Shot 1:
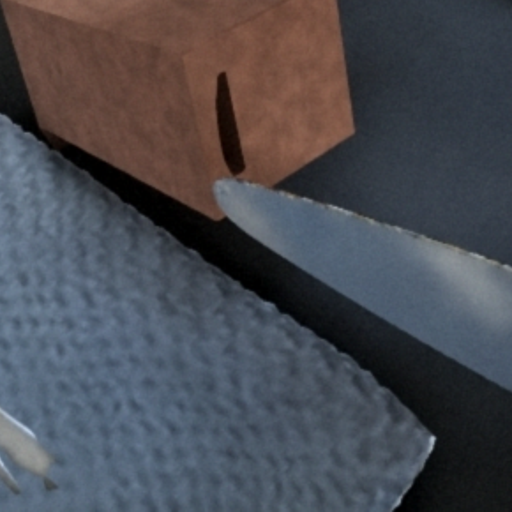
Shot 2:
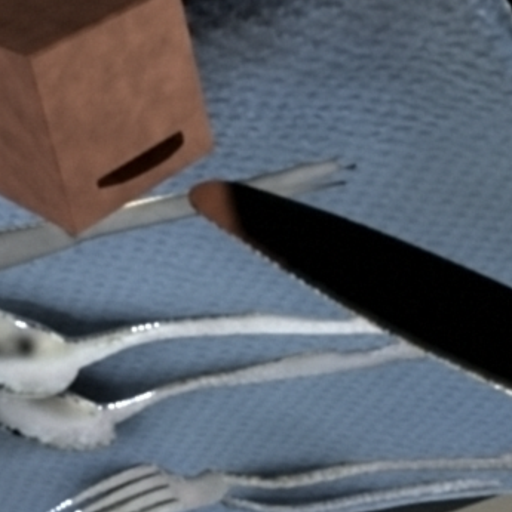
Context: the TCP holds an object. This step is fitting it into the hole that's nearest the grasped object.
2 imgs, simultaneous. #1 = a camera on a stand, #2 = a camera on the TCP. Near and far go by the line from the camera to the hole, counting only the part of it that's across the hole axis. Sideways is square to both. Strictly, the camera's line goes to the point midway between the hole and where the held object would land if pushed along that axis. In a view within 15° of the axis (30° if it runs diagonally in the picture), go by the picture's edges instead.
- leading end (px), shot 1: (215, 191)
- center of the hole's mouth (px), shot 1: (227, 126)
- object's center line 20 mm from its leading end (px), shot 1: (307, 237)
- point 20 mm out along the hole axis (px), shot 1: (320, 163)
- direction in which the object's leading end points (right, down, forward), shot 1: [-0.55, -0.22, 0.81]
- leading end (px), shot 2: (195, 186)
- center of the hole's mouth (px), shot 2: (142, 163)
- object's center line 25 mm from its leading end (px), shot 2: (288, 231)
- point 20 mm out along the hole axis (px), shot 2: (215, 196)
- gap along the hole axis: 4 mm
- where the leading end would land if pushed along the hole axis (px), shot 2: (182, 181)
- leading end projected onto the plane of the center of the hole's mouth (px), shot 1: (200, 184)

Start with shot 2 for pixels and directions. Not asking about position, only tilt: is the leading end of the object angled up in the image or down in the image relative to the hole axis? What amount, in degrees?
up, 1 deg

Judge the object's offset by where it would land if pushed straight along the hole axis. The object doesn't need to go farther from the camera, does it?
No, it doesn't.

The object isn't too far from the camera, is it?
Yes, it is.
